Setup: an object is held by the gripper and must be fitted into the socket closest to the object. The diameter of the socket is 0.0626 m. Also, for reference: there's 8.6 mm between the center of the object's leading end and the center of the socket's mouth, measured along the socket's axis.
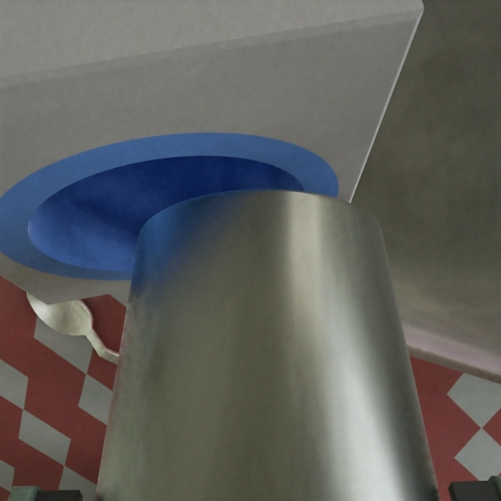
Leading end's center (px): (259, 244)
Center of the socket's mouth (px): (173, 225)
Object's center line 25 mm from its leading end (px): (262, 354)
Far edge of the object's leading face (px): (258, 281)
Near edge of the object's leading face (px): (261, 187)
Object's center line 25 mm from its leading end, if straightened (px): (281, 352)
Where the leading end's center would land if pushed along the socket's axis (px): (252, 209)
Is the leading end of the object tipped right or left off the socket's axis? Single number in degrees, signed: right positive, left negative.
10
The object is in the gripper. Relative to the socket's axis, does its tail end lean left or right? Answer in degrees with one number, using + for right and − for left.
-10
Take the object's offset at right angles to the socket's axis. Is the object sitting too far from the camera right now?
No
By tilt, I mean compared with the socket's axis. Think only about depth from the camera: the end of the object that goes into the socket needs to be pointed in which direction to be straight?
Toward the camera
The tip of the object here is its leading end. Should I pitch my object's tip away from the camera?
No.
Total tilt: 10 degrees
